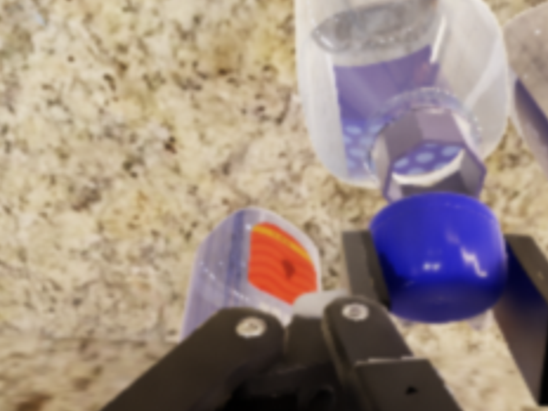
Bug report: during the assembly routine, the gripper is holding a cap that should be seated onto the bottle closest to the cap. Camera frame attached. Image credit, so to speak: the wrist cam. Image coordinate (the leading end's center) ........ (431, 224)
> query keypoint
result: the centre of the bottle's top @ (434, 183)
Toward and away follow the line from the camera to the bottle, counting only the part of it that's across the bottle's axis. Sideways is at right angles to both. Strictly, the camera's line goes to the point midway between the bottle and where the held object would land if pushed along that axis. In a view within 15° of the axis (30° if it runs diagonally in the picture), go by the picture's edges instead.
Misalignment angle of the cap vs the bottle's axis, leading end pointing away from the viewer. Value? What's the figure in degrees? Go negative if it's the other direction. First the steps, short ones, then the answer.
Leading end at (431, 224)
20 mm back along its center line: (439, 301)
If it were straight, that would be at (447, 278)
The difference has a component of 25.2 px away from the viewer
At about 3.43 px/mm, that's 25.2 / 3.43 = 7.3 mm
Its back end leans asin(7.3 / 20) = 21° that way, so its leading end points toward the viewer
So: -21
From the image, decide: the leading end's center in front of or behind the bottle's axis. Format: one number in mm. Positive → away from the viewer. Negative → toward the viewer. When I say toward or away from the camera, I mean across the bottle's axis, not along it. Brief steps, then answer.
Leading end at (431, 224), bottle at (434, 183)
Gap along the axis ≈ 10.2 mm
Pushed straight on, it lands at (423, 201)
Its miss has a component of 14.1 px away from the viewer
Scale that way ≈ 3.26 px/mm
Offset = 14.1 / 3.26 = 4.3 mm
So: 4.3
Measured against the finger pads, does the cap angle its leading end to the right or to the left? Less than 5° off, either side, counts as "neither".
neither
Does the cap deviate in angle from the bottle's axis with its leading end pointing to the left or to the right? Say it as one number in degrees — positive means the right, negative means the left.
10
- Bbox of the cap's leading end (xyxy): [367, 189, 497, 255]
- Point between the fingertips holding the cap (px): (430, 272)
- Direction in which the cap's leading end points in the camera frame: [0.03, -0.81, 0.59]
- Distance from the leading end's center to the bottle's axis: 5.8 mm
